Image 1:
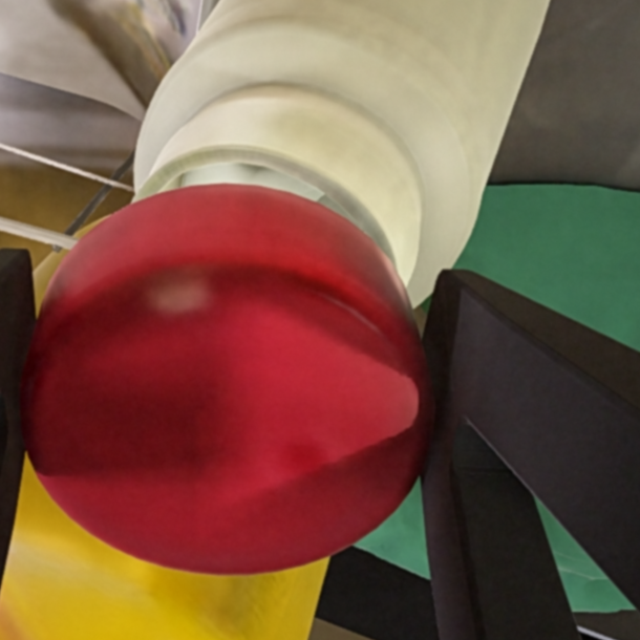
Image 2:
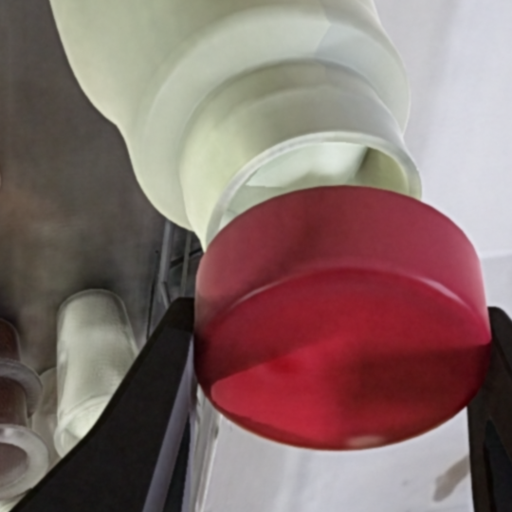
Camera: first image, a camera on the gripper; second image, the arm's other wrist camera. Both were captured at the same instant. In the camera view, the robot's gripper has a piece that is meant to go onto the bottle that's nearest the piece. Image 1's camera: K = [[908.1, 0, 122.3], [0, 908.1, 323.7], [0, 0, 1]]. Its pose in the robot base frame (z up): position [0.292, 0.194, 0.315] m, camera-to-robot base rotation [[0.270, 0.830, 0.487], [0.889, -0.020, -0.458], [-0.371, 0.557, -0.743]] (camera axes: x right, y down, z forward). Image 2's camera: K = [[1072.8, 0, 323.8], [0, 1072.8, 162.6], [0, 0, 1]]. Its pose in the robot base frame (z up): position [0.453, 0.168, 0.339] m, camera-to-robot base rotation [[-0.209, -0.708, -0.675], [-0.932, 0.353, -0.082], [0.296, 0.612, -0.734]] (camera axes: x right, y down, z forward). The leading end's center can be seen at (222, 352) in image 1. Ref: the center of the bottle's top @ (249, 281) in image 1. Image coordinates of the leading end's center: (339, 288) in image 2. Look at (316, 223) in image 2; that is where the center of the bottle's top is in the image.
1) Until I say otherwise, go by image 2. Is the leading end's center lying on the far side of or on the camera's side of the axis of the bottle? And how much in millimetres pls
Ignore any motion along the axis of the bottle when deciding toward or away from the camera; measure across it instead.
0.5 mm to the camera's side
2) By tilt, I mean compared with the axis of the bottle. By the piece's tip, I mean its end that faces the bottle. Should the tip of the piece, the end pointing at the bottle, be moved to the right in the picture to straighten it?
No
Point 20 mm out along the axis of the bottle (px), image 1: (194, 387)
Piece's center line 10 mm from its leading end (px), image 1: (221, 414)
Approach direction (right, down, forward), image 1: [0.37, -0.56, 0.74]
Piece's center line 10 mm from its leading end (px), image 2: (341, 347)
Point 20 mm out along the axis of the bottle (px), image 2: (360, 322)
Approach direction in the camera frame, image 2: [-0.30, -0.61, 0.73]
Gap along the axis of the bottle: 13.5 mm
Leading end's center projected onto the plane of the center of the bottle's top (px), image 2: (310, 222)
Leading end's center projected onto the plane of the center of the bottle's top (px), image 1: (256, 284)
